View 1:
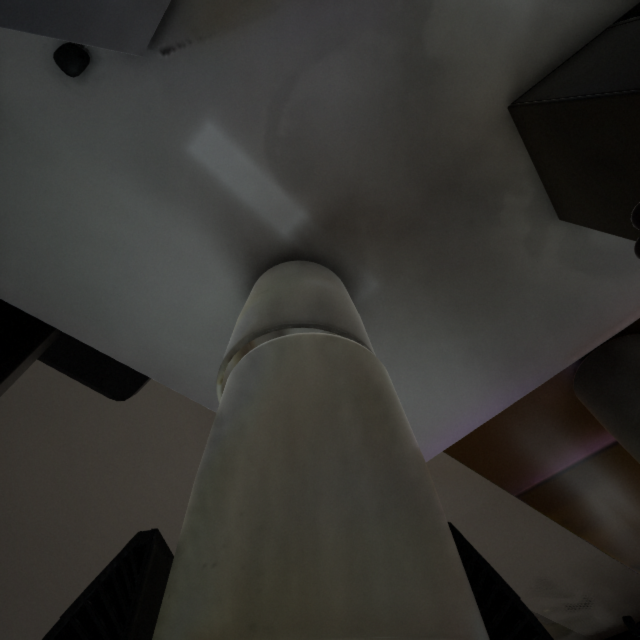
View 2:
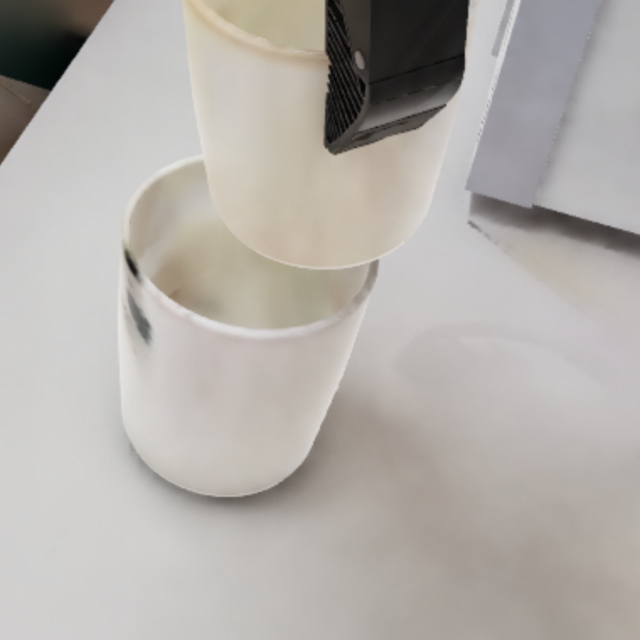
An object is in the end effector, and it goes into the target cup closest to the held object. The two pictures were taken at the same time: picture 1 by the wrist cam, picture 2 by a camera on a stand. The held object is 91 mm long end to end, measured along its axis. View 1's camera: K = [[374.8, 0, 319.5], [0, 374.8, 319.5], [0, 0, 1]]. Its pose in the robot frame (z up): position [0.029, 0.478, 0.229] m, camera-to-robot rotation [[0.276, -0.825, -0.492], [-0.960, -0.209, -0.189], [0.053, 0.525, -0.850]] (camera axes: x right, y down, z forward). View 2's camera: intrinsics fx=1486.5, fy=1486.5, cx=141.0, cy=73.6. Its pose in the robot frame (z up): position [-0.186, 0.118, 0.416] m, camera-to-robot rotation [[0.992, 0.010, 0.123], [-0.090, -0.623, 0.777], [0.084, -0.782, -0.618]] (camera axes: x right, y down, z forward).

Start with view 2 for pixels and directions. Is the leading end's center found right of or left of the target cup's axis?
Right

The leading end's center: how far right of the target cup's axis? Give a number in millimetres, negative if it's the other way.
18.2

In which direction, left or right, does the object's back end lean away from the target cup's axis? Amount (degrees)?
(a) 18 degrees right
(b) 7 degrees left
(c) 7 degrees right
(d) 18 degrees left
b

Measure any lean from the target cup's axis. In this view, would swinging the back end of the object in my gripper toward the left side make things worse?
Yes

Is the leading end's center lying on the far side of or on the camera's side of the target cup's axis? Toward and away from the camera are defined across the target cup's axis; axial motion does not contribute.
Far side

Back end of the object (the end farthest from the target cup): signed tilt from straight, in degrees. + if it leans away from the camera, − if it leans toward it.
-5°

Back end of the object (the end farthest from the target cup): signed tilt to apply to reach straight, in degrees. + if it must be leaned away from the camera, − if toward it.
5°

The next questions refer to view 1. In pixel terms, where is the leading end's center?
(308,387)

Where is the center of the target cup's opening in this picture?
(300,393)

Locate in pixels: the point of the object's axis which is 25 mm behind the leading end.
(310,439)

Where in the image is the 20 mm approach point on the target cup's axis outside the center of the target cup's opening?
(301,424)

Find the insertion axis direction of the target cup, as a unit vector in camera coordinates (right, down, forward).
[-0.05, -0.52, 0.85]

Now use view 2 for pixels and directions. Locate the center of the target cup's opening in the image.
(250,236)

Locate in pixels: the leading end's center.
(319,192)

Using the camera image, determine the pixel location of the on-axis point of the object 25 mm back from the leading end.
(322,133)

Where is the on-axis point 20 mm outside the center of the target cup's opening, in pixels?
(259,189)

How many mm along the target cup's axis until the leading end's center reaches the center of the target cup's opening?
17.3 mm

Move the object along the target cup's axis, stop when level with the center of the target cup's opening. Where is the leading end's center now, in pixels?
(310,232)

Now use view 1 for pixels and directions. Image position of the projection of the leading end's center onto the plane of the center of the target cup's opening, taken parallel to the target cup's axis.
(307,362)

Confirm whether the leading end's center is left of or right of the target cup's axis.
Right

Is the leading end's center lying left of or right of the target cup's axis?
Right
